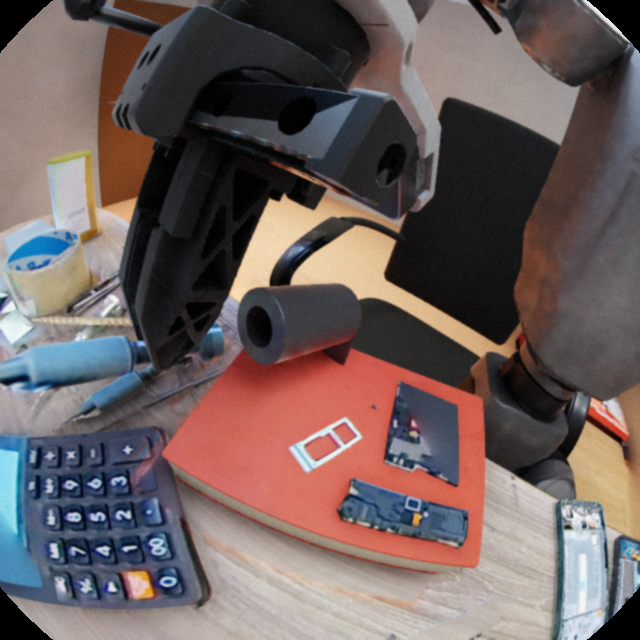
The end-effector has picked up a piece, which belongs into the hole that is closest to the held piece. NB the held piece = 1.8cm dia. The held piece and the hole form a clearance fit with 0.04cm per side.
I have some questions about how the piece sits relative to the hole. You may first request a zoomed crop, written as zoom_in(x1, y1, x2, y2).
zoom_in(70, 190, 350, 470)
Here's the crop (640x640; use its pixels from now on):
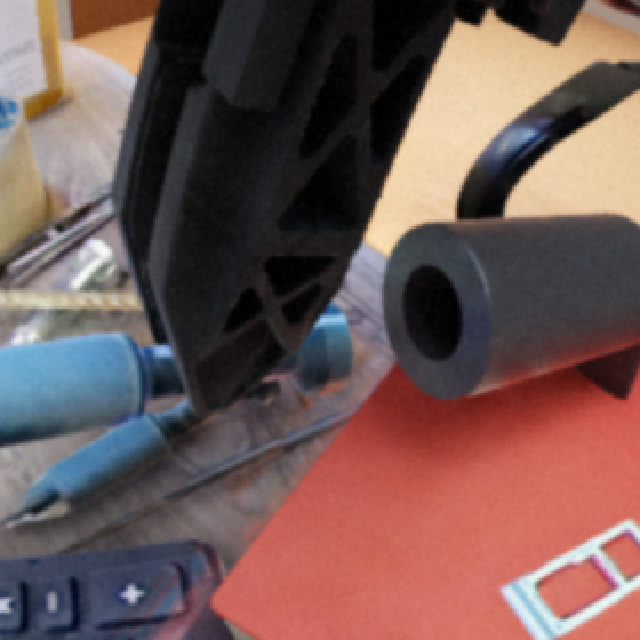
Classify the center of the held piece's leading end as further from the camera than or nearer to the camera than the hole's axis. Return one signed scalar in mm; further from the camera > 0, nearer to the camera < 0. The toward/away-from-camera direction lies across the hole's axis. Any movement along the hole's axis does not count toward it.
9.8
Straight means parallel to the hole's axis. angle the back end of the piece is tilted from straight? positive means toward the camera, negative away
+3.6°
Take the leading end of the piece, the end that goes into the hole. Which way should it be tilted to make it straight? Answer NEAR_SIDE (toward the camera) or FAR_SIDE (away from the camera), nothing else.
NEAR_SIDE
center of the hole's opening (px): (430, 313)
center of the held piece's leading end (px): (328, 344)
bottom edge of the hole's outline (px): (440, 361)
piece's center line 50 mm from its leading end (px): (63, 386)
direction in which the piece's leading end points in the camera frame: [0.61, -0.09, 0.79]
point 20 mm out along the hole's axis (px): (340, 329)
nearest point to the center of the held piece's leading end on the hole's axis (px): (350, 328)
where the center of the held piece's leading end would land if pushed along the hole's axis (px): (404, 329)
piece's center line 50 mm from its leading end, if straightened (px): (63, 396)
